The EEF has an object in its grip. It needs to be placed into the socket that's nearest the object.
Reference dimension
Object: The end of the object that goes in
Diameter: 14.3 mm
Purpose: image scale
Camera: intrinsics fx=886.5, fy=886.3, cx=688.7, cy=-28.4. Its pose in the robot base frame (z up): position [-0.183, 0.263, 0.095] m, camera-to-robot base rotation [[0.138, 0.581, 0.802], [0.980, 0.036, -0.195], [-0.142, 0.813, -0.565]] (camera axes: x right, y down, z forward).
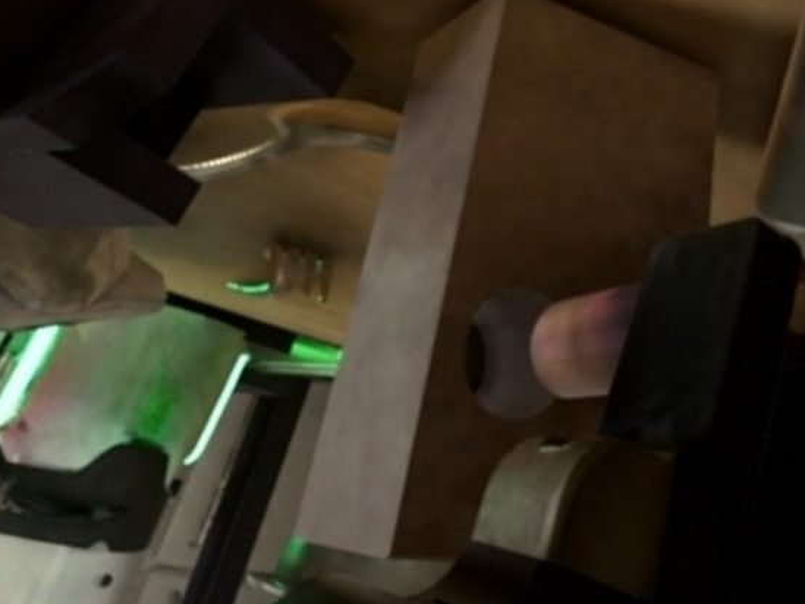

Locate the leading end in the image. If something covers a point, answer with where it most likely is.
(568, 348)
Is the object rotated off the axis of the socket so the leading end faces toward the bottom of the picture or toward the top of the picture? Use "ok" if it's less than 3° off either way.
ok
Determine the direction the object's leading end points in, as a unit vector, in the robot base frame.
[0.67, -0.74, 0.02]
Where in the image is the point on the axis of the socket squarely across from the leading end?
(555, 346)
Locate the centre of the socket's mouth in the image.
(519, 351)
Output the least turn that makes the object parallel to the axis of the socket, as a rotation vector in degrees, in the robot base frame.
[1, 1, 0]
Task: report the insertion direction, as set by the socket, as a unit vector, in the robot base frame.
[0.67, -0.74, 0.00]
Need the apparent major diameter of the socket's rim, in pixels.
133 px
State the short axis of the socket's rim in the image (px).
108 px
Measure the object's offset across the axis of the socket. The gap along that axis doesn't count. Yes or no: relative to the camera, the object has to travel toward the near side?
Yes
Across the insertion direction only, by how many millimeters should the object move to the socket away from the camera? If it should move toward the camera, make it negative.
-2.2 mm
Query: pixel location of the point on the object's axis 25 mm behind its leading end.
(667, 330)
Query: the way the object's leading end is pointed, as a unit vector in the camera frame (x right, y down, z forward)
[-0.64, 0.38, 0.67]
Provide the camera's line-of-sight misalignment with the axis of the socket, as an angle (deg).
30.0°
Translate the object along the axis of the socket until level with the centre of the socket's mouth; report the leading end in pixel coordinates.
(531, 352)
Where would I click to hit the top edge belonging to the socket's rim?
(516, 286)
